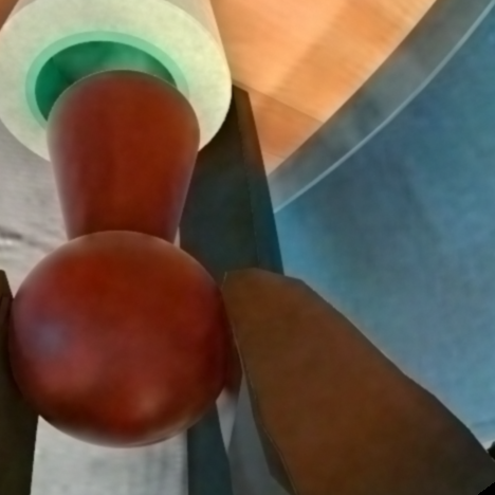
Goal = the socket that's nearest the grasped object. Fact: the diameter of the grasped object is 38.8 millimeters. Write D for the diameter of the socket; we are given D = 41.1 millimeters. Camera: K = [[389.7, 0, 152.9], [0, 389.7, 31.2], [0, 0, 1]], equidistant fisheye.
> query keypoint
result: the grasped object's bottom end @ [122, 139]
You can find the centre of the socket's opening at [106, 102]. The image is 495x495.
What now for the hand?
Swing the grasped object's tail end 16 deg away from the camera, pivoting on its leading end. Shift the grasped object 5 mm left and 1 mm away from the camera. Then slide it straight in.
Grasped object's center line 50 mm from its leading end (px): [120, 307]
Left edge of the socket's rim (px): [35, 93]
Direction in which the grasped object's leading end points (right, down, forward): [-0.06, -0.27, 0.96]
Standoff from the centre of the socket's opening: 15 mm
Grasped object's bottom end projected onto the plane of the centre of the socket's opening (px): [125, 101]
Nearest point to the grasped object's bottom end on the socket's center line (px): [101, 139]
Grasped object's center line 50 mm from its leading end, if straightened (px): [110, 338]
